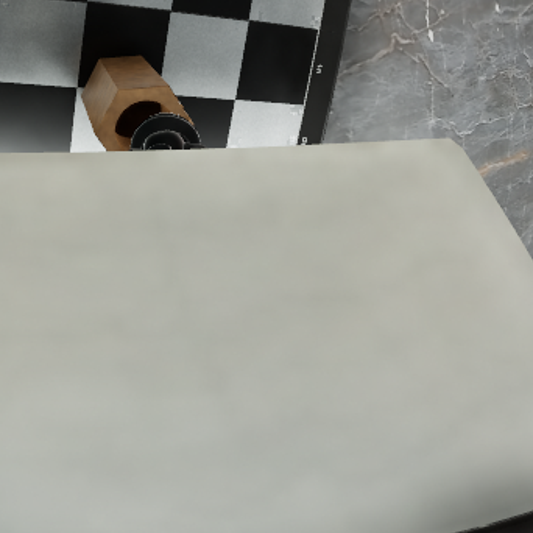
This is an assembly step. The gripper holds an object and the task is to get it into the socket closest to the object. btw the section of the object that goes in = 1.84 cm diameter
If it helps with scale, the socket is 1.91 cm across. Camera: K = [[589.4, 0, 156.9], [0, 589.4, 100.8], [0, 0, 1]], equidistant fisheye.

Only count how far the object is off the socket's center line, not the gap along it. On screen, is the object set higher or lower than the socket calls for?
higher

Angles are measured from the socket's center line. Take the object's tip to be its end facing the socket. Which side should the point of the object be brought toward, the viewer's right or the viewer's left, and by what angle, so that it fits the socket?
The viewer's left, 12°

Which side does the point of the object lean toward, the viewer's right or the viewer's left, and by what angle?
The viewer's right, 12°
